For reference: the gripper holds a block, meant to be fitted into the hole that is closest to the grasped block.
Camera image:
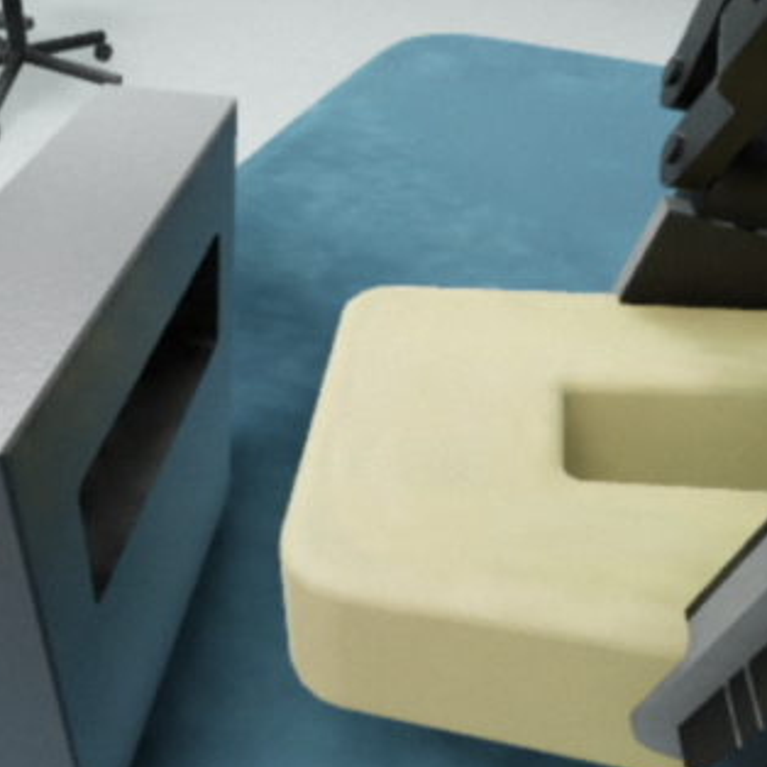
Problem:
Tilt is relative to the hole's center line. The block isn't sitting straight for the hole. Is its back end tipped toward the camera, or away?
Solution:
Toward
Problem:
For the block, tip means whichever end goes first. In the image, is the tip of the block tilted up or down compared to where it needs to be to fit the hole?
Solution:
down
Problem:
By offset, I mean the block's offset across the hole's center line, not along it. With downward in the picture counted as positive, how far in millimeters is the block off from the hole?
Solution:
+5.3 mm
